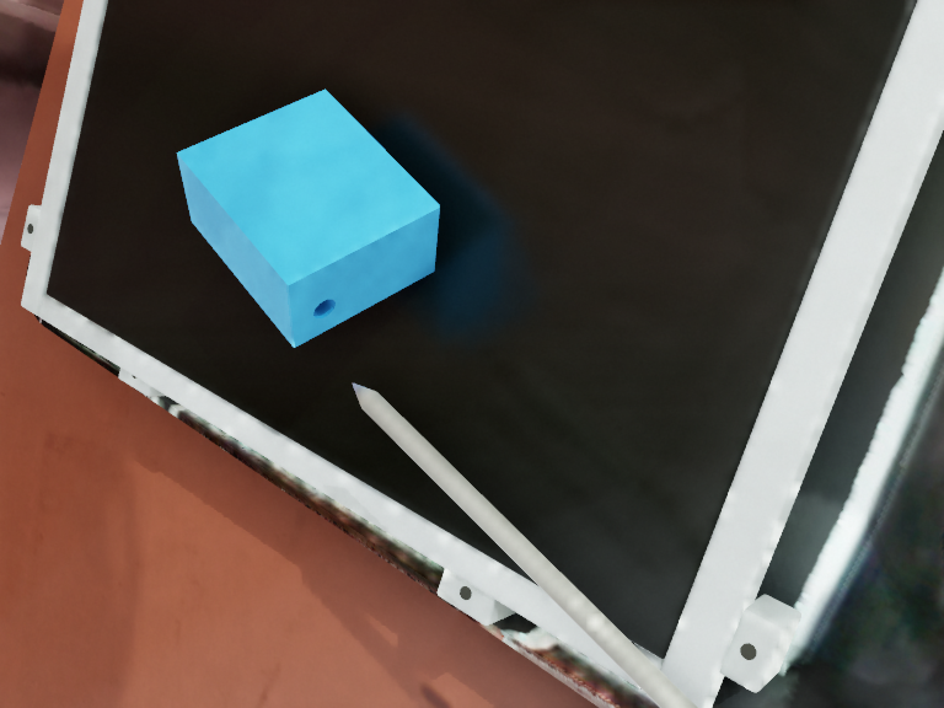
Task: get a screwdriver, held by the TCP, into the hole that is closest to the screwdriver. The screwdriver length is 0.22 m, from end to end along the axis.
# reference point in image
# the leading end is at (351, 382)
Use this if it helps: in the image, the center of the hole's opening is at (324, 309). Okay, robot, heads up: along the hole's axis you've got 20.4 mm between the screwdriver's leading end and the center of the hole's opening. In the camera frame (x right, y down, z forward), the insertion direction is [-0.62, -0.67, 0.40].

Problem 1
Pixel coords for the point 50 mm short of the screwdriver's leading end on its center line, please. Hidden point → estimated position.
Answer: (520, 550)
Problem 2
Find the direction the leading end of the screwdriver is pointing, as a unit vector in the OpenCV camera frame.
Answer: [-0.69, -0.63, 0.37]
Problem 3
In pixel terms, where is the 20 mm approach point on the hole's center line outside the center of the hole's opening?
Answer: (376, 370)
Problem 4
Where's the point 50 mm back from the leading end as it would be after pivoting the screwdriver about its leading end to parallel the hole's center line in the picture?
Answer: (502, 564)
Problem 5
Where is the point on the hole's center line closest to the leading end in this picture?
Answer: (378, 372)
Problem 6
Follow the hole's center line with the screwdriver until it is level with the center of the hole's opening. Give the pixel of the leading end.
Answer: (297, 317)
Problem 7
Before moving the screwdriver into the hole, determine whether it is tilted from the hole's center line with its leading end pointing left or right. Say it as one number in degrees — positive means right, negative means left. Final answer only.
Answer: -5
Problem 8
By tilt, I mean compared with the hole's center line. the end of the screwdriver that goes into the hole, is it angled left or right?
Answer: left
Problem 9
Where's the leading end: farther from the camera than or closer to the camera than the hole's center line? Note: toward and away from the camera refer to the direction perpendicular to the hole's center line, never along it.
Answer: closer
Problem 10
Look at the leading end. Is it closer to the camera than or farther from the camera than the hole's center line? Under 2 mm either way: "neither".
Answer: closer
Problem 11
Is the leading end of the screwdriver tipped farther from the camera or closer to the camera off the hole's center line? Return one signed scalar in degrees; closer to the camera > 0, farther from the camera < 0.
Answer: 1
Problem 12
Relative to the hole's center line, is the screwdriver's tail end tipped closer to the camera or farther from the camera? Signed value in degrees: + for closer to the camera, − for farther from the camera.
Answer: -1
